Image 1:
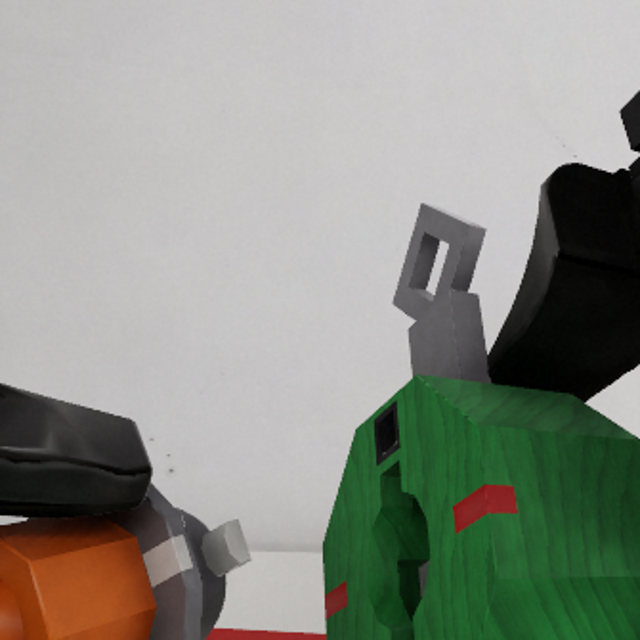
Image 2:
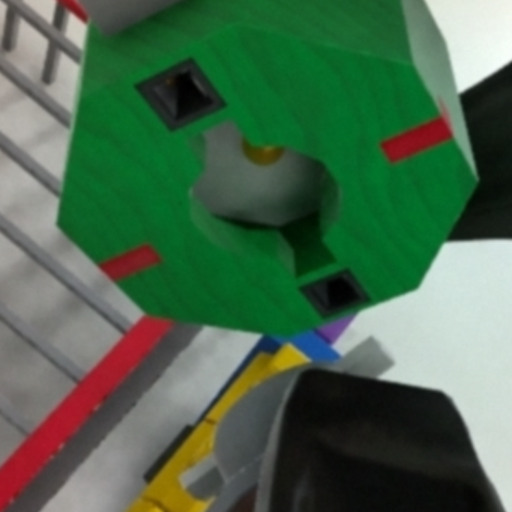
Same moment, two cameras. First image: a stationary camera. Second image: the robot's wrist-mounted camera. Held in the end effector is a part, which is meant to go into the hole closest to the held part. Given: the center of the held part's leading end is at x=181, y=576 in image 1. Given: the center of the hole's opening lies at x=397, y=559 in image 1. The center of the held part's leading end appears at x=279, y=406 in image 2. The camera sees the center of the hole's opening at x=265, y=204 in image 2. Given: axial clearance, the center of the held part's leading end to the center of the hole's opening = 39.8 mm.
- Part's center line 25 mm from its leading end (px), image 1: x=34, y=619
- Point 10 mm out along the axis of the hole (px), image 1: x=348, y=560
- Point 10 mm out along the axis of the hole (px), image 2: x=267, y=247
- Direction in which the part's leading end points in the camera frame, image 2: [-0.47, -0.75, 0.47]
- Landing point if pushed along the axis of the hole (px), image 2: x=270, y=213
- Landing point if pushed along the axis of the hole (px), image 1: x=397, y=572
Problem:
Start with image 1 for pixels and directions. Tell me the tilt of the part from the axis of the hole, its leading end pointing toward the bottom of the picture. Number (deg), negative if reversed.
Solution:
-12
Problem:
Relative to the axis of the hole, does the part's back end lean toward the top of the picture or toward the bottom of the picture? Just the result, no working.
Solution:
Down
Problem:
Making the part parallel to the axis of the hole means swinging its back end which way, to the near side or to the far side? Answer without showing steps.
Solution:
Far side
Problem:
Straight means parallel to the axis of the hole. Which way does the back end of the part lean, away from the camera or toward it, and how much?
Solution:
Toward the camera, 23 degrees.
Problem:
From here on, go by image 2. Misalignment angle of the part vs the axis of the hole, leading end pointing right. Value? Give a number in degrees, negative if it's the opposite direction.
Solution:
-25
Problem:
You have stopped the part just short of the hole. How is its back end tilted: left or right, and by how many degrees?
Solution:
Right, 25°
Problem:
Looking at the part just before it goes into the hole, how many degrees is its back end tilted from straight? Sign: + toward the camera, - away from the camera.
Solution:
-9°
